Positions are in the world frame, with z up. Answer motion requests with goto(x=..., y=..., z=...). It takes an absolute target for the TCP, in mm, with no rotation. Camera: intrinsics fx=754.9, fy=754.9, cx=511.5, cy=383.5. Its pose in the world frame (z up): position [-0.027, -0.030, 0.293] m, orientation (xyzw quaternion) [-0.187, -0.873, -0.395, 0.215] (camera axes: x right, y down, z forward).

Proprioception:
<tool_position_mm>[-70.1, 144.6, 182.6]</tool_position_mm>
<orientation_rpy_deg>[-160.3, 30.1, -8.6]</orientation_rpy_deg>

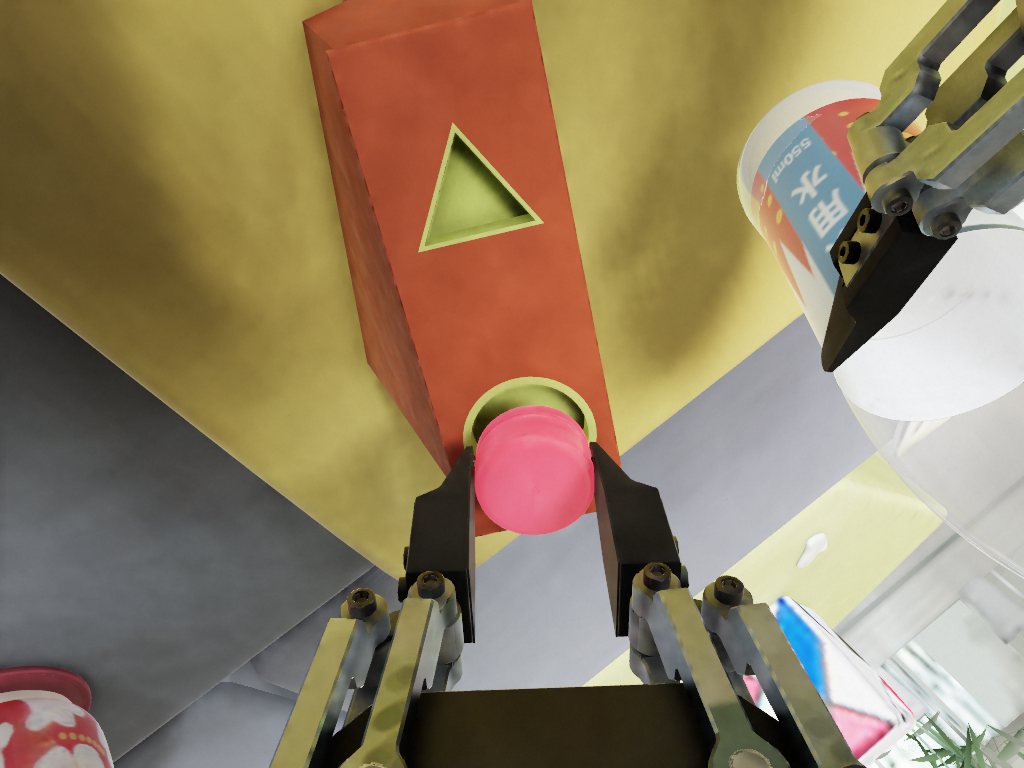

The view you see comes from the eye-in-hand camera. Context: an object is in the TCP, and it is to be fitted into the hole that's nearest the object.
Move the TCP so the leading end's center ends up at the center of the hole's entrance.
goto(x=-74.5, y=152.7, z=172.3)

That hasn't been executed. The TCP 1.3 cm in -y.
goto(x=-70.1, y=131.6, z=182.6)
